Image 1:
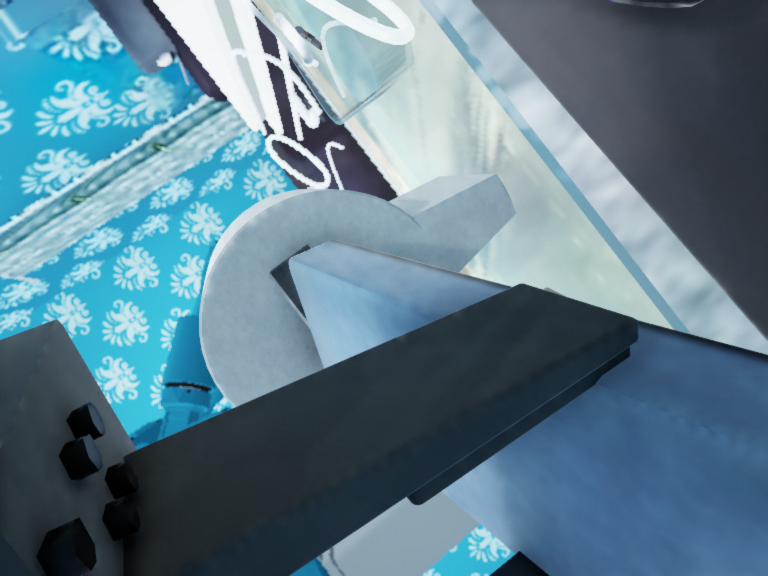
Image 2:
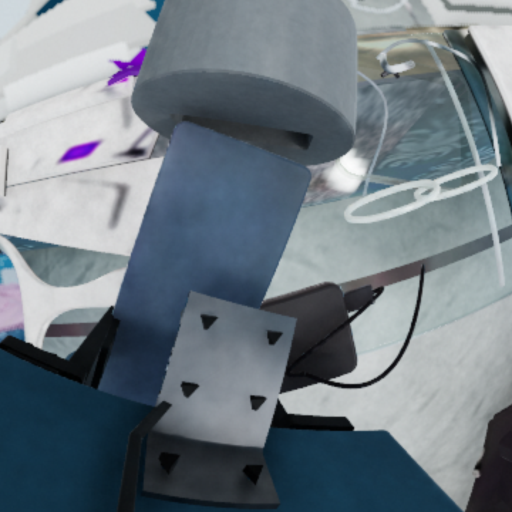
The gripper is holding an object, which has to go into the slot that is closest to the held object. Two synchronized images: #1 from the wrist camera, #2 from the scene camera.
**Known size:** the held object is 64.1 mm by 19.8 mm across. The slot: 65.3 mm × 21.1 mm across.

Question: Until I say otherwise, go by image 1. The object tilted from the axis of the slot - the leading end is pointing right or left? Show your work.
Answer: Leading end at (332, 322)
50 mm back along its center line: (411, 368)
If it were straight, that would be at (370, 370)
The difference has a component of 42.9 px right
At about 3.25 px/mm, that's 42.9 / 3.25 = 13.2 mm
Its back end leans asin(13.2 / 50) = 15° that way, so its leading end points left
So: left
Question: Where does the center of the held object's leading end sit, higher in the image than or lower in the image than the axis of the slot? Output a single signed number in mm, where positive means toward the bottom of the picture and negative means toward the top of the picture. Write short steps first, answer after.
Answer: Leading end at (332, 322), slot at (337, 321)
Gap along the axis ≈ 6.5 mm
Pushed straight in, it lands at (328, 318)
Its miss has a component of 4.4 px toward the top of the picture
Scale that way ≈ 2.39 px/mm
Offset = 4.4 / 2.39 = 1.8 mm
So: -1.8
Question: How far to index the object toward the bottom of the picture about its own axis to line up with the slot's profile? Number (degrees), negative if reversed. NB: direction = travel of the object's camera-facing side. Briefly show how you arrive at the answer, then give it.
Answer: Across its leading end, its midline runs from (310, 333) to (353, 311)
Matched to the slot, that would run from (313, 339) to (350, 306)
So it's rolled about 16° toward the top of the picture
So: +16
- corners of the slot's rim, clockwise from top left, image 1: (266, 273), (312, 240), (399, 363), (360, 394)
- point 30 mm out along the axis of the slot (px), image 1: (358, 345)
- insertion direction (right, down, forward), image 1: [-0.32, -0.21, 0.92]
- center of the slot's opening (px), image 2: (240, 131)
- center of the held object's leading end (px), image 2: (245, 144)
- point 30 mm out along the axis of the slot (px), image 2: (228, 194)
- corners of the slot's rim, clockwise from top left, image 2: (168, 113), (314, 135), (307, 150), (178, 130)
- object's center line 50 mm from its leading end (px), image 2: (207, 247)
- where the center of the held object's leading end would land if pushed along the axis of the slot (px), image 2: (248, 131)
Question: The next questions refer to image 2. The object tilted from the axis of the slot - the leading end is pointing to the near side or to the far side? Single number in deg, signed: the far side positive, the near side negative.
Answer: -13
